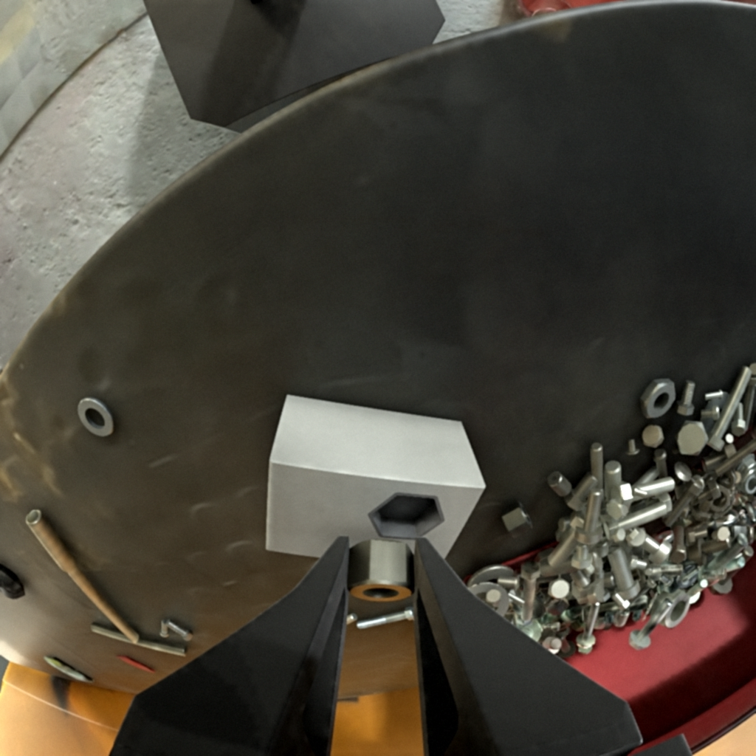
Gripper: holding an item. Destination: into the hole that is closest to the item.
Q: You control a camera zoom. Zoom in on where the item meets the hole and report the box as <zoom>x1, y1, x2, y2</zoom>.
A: <zoom>250, 470, 440, 660</zoom>
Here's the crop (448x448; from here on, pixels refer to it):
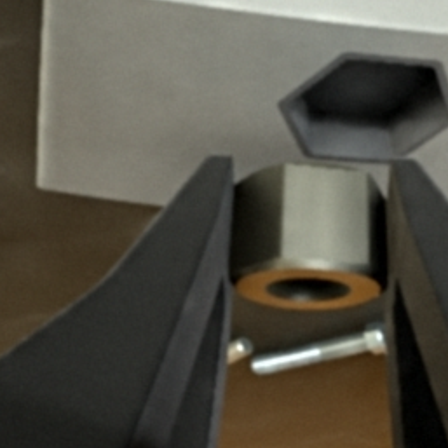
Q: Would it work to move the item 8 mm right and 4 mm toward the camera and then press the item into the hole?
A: Not yet. Tilt the item's back end 5 degrees right and 11 degrees toward the camera, pivoting on its leading end. Then make that move, and guide it straight in.
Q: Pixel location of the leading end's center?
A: (310, 189)
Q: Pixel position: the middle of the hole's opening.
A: (370, 112)
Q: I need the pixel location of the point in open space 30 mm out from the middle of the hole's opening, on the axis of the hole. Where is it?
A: (399, 322)
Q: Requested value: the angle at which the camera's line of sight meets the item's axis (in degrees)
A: 66 degrees
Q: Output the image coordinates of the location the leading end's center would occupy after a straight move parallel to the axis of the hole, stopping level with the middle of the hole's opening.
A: (306, 138)
